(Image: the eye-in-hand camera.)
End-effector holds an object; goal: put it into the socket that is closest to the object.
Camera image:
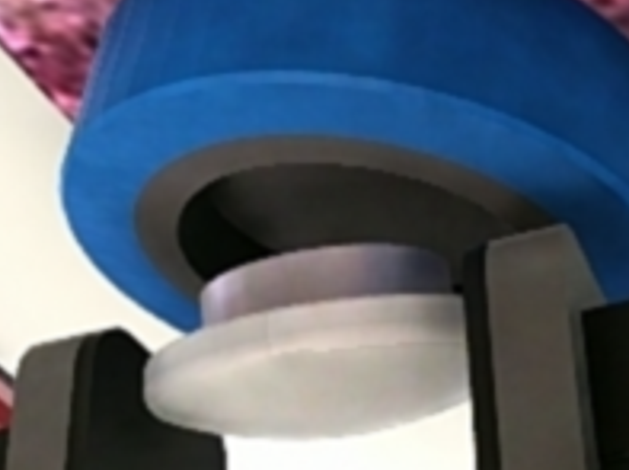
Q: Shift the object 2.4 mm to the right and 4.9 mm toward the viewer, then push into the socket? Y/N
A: No. That move goes the wrong way. Swing the object's rear end 19 deg to the left and 11 deg toward the viewer, pivoting on its leading end. Shift the object 2.4 mm to the right and 4.9 mm away from the viewer. Then slide it straight in.
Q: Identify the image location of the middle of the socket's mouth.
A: [359, 268]
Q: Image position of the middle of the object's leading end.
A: [324, 284]
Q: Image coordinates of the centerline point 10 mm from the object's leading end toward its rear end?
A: [341, 411]
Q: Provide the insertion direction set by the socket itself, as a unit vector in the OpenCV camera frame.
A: [0.20, -0.90, 0.38]
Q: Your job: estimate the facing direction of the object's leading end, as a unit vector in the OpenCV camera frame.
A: [-0.12, -0.97, 0.20]
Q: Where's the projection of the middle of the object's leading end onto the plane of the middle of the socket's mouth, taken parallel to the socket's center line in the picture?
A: [335, 233]
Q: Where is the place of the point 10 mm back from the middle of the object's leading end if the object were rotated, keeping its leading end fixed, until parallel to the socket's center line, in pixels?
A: [299, 402]
